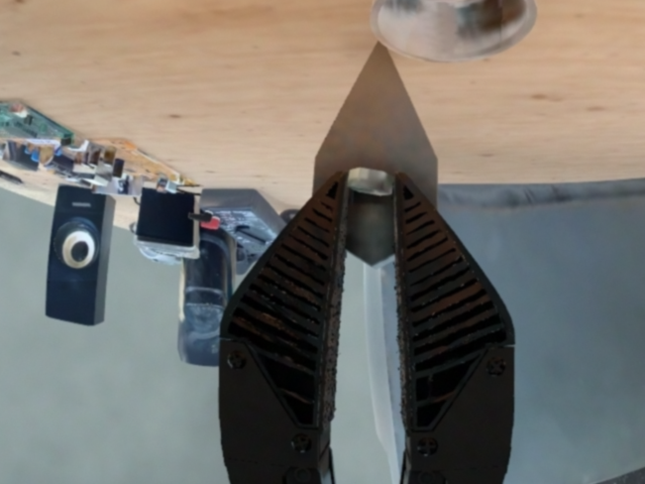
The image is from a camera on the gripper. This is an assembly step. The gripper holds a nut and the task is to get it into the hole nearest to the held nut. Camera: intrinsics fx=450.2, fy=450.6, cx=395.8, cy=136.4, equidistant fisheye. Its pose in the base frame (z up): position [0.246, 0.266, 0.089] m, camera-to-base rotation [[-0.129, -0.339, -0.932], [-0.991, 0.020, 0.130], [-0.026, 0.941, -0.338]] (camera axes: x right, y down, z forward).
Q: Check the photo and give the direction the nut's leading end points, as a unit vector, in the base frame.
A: [-0.99, 0.16, -0.05]
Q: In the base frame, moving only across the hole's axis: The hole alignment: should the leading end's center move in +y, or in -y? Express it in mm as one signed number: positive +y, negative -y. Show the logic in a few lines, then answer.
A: Move right ≈ 0.3 mm, along [-0.10, -0.99, -0.03]
Move down in the image ≈ 0.3 mm, along [0.00, -0.03, 1.00]
y: 0.3 × -0.99 + 0.3 × -0.03 = -0.3 mm
=> -0.3
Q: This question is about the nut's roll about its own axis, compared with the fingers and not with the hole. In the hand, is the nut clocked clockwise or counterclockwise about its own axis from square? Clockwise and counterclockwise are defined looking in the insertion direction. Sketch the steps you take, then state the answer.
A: Across its leading end, its midline runs from (357, 183) to (384, 187)
Square in the fingers, that would run from (357, 185) to (384, 185)
So it's rolled about 9° clockwise
=> Clockwise
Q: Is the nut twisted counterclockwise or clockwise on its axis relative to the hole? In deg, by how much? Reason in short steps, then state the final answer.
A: Across its leading end, its midline runs from (357, 183) to (384, 187)
Matched to the hole, that would run from (357, 185) to (384, 186)
So it's rolled about 8° clockwise
=> 8° clockwise
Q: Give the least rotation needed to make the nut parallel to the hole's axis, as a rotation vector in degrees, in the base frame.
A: [0, 3, 4]
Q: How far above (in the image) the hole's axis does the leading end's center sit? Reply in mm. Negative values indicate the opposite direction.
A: 0.3
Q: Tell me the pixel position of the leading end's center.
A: (371, 185)
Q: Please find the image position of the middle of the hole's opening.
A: (374, 193)
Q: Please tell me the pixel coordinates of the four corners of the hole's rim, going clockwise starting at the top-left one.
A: (351, 182), (398, 183), (397, 204), (350, 203)
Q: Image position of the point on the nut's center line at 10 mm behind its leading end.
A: (370, 179)
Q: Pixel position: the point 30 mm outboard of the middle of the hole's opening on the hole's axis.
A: (364, 166)
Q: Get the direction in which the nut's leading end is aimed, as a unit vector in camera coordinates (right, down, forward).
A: [-0.03, 0.29, 0.96]
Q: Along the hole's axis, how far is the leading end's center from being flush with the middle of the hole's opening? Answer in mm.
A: Can't tell exactly when looking along the axis: about 1 to 16 mm. A side view would help.
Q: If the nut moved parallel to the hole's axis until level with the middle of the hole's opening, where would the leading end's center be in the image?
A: (373, 192)
